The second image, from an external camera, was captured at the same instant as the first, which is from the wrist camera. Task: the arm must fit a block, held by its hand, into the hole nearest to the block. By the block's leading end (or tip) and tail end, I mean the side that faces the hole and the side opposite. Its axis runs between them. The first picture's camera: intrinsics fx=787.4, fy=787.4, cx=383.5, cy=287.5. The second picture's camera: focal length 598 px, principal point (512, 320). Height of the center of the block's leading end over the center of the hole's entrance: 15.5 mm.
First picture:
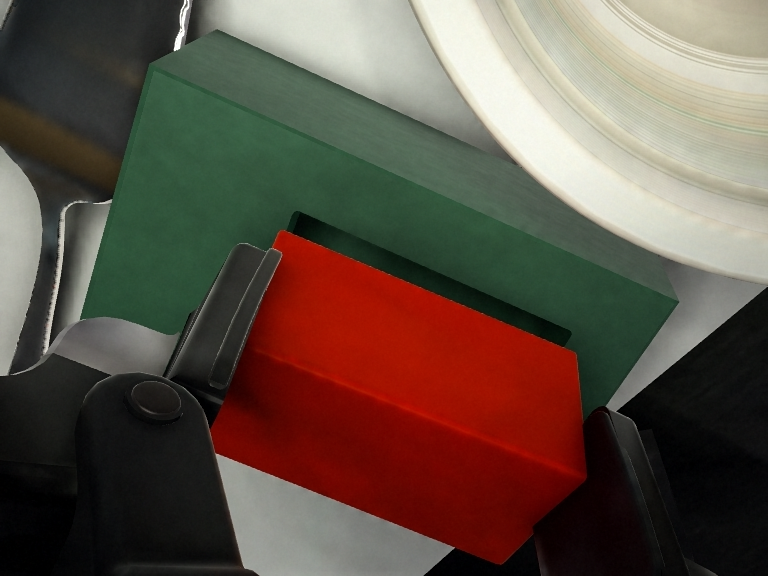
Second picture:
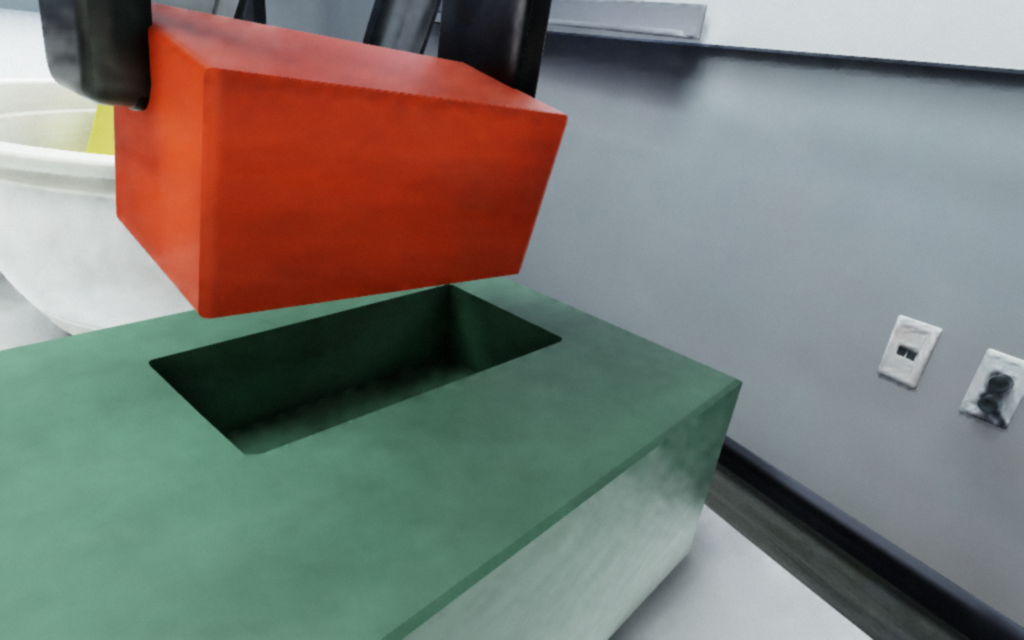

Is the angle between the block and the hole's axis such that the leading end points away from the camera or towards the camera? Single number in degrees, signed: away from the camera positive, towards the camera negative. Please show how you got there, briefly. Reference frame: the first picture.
Leading end at (401, 342)
20 mm back along its center line: (387, 422)
If it were straight, that would be at (390, 404)
The difference has a component of 20.4 px away from the camera
At about 4.93 px/mm, that's 20.4 / 4.93 = 4.1 mm
Its tail end leans asin(4.1 / 20) = 12° that way, so its leading end points towards the camera
Answer: -12
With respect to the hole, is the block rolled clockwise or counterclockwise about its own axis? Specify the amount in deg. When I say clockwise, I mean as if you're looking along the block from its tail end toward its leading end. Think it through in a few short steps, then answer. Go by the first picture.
Across its leading end, its midline runs from (258, 283) to (537, 397)
Matched to the hole, that would run from (257, 285) to (539, 395)
So it's rolled about 1° clockwise
Answer: Clockwise, 1°
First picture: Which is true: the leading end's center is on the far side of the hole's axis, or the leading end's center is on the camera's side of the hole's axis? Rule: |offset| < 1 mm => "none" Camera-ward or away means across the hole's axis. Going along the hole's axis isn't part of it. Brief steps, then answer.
The first picture: leading end at (401, 342), hole at (403, 335)
The second picture: leading end at (345, 251), hole at (380, 349)
Let g be the gap along the axis, d the offset away from the first picture's camera, and s the offset to the right in the first picture
s ≈ 0.0 mm
In the first picture it looks 1.3 mm out along the axis: 0.51 g + 0.86 d = 1.3
In the second picture it looks 15.9 mm out along the axis: 0.88 g - 0.29 d + 0.36 s = 15.9
Solving: g = 15.5 mm, d = -7.7 mm
Answer: Camera's side
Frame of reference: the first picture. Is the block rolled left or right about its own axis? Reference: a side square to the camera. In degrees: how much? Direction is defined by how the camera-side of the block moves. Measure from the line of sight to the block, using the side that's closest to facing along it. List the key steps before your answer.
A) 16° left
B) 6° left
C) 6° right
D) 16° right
Across its leading end, its midline runs from (258, 283) to (537, 397)
Square to the camera, that would run from (251, 314) to (553, 370)
So it's rolled about 16° right
Answer: D
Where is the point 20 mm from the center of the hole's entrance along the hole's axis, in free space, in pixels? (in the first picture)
(393, 389)
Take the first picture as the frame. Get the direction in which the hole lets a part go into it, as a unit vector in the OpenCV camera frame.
[0.12, -0.45, 0.89]
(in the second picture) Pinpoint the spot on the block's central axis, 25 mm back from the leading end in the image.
(373, 98)
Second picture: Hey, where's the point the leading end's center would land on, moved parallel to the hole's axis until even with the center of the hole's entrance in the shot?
(345, 335)
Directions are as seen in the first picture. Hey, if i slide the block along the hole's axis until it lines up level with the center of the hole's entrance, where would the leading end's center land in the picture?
(409, 303)
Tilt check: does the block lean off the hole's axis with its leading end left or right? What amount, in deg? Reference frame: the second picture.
Left, 9°
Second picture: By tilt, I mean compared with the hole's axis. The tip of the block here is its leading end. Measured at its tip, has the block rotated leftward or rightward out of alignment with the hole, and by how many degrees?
Leftward, 9°
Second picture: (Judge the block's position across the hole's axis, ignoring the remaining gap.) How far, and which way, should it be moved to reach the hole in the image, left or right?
5.8 mm right
